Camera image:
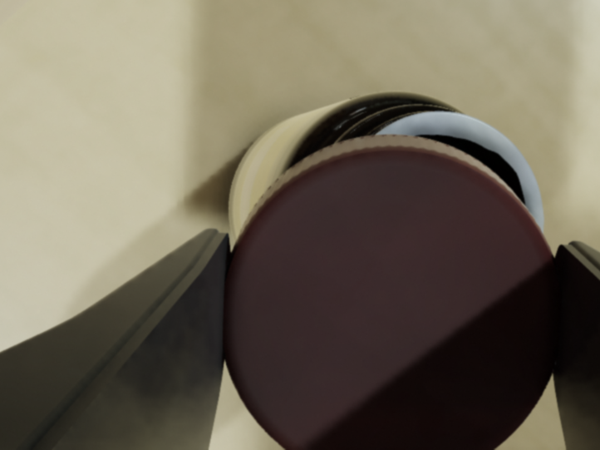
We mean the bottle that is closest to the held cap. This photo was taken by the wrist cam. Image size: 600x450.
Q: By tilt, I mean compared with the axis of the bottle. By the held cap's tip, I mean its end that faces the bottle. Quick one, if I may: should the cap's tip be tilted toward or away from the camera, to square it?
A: Toward

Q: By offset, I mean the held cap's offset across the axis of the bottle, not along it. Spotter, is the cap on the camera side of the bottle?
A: Yes

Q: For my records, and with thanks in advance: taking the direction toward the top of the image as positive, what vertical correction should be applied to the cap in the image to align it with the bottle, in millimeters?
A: +11.4 mm

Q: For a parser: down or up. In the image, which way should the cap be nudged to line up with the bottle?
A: up

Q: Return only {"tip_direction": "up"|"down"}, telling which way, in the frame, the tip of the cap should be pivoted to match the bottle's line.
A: {"tip_direction": "down"}

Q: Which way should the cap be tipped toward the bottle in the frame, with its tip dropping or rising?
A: dropping

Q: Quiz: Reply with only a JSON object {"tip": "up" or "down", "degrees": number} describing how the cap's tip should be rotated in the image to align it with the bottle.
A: {"tip": "down", "degrees": 11.5}
